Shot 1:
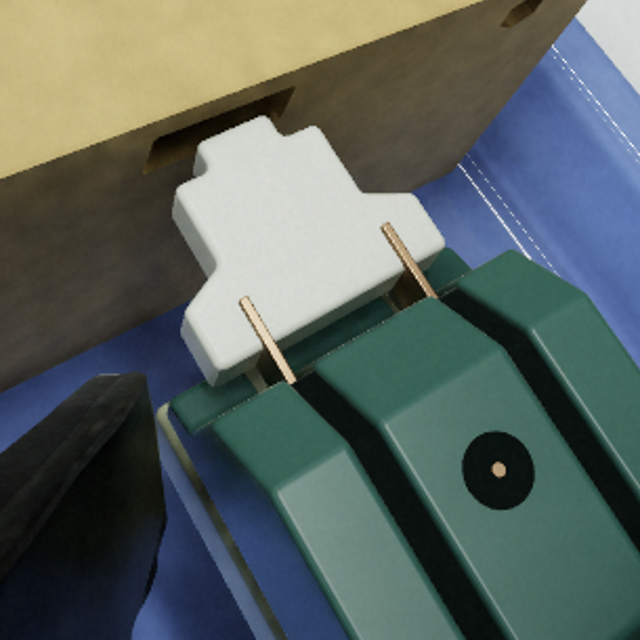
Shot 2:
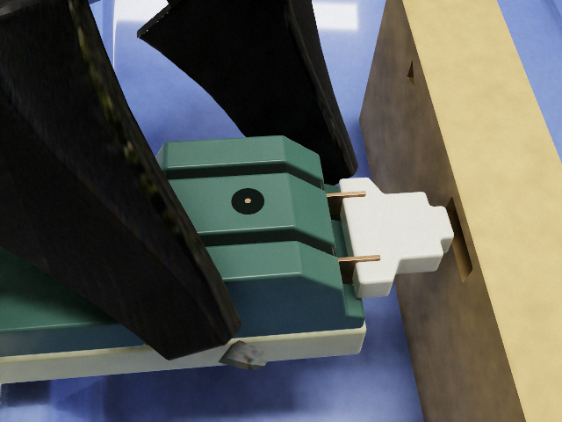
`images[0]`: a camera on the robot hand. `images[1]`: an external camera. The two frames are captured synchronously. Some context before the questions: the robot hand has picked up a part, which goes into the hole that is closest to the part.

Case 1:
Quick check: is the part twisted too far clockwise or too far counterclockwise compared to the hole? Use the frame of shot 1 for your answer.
counterclockwise
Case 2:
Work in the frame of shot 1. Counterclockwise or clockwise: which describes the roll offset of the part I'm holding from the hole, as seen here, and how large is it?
Counterclockwise, 7°.
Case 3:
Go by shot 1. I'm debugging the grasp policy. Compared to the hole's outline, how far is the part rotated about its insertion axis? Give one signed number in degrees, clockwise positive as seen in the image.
-7°
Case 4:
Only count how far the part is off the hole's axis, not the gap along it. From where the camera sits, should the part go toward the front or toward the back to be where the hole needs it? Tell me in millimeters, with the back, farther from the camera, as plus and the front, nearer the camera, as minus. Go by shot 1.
+3.3 mm
